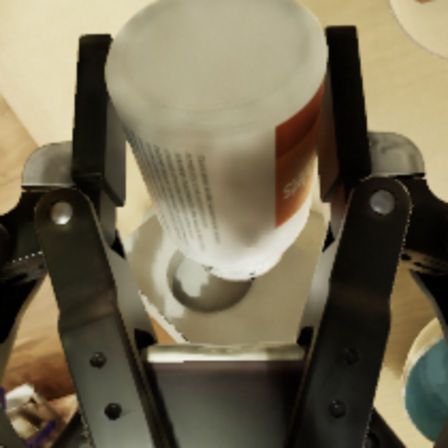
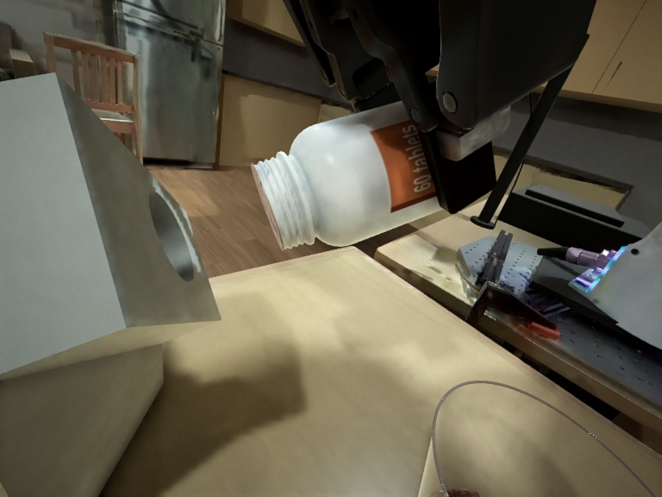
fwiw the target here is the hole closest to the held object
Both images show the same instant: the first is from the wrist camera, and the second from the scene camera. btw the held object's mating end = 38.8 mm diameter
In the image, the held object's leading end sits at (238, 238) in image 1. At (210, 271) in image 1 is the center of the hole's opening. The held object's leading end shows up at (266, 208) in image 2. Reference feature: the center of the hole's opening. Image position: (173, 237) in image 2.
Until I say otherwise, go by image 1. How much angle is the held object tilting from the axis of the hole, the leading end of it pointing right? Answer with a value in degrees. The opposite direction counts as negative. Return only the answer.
0

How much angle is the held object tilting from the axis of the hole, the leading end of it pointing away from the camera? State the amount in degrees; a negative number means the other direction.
+1

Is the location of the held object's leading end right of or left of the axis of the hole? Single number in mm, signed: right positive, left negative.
+14.1

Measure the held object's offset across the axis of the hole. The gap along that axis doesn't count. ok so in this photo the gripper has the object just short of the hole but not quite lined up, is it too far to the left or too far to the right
too far to the right

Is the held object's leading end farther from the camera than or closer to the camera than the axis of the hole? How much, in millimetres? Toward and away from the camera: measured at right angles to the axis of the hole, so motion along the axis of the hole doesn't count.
closer, 10.0 mm
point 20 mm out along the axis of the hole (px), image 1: (204, 249)
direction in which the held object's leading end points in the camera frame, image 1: [0.11, 0.55, 0.83]
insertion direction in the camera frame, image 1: [0.11, 0.56, 0.82]
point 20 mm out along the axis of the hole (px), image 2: (220, 223)
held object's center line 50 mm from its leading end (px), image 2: (376, 172)
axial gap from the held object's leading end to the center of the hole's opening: 39.9 mm
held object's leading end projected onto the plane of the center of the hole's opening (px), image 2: (162, 241)
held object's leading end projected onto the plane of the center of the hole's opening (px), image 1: (244, 284)

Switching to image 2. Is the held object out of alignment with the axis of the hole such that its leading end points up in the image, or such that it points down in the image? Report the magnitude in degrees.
down, 1°
